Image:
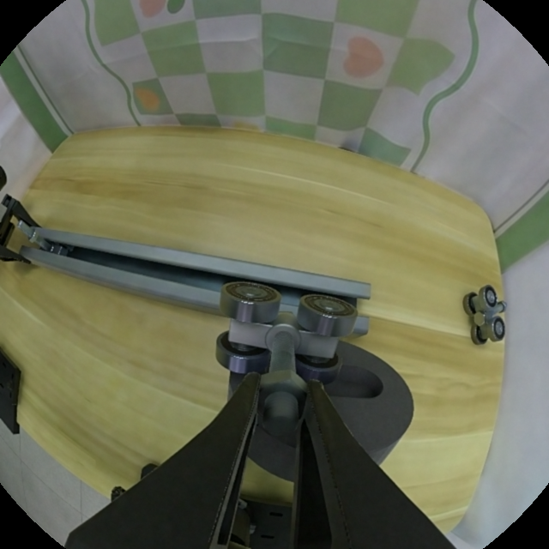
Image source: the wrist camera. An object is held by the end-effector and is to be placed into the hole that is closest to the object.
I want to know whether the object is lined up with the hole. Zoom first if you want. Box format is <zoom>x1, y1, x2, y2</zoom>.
<zoom>120, 170, 440, 490</zoom>
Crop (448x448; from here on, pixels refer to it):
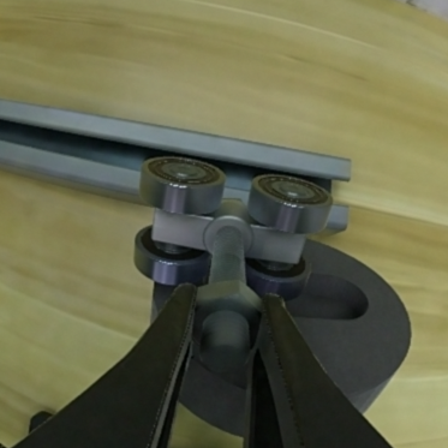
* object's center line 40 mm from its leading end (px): (236, 194)
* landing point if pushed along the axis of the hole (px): (218, 278)
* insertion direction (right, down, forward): [-0.17, 0.96, 0.24]
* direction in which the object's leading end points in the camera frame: [-0.17, 0.96, 0.24]
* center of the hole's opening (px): (289, 291)
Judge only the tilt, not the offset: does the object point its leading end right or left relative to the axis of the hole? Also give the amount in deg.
0 degrees
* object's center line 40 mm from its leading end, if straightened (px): (236, 193)
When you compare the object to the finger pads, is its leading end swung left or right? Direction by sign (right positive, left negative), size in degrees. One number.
-2
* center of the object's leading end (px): (219, 272)
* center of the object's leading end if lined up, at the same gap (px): (291, 285)
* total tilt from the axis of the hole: 0 degrees
